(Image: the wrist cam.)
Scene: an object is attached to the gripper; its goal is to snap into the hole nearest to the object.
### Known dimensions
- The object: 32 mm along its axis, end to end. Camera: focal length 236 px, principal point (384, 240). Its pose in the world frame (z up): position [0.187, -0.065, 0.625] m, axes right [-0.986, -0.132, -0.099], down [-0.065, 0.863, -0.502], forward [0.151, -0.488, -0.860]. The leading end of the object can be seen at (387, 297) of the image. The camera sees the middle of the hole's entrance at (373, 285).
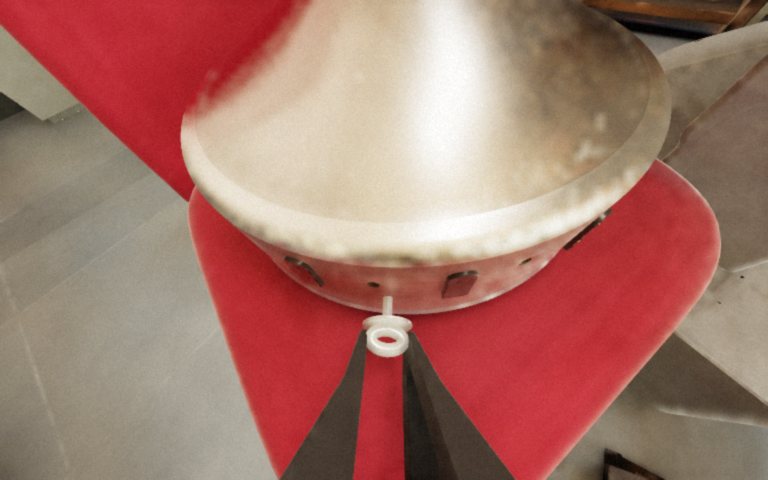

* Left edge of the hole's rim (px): (368, 284)
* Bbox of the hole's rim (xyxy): [368, 283, 379, 287]
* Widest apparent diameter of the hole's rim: 11 px
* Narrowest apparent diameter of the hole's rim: 4 px
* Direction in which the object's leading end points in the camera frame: [0.03, -0.79, 0.61]
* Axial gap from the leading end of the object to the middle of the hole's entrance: 0.004 m
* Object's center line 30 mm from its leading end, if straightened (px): (380, 354)
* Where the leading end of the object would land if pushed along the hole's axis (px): (388, 292)
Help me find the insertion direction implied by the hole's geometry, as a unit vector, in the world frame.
[0.00, -1.00, 0.00]
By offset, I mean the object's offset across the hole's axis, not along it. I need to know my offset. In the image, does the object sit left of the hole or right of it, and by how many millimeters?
Right of it, 9 mm
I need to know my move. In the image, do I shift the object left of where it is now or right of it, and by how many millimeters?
Left of it, 9 mm
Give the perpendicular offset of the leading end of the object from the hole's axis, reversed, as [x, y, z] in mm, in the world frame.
[7.5, 0.0, 10.1]
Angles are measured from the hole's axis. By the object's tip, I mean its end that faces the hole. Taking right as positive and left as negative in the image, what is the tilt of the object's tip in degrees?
-5°
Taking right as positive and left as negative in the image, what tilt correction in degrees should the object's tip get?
5°
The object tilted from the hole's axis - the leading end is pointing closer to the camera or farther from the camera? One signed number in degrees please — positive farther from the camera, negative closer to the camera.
+9
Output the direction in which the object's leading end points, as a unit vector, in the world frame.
[0.12, -0.98, -0.13]
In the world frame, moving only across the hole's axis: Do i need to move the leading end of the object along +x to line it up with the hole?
Yes
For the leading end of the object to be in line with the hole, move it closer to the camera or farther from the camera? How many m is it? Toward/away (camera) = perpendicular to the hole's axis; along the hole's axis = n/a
Closer, 0.009 m
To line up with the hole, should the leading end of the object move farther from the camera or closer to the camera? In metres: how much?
Closer, 0.009 m
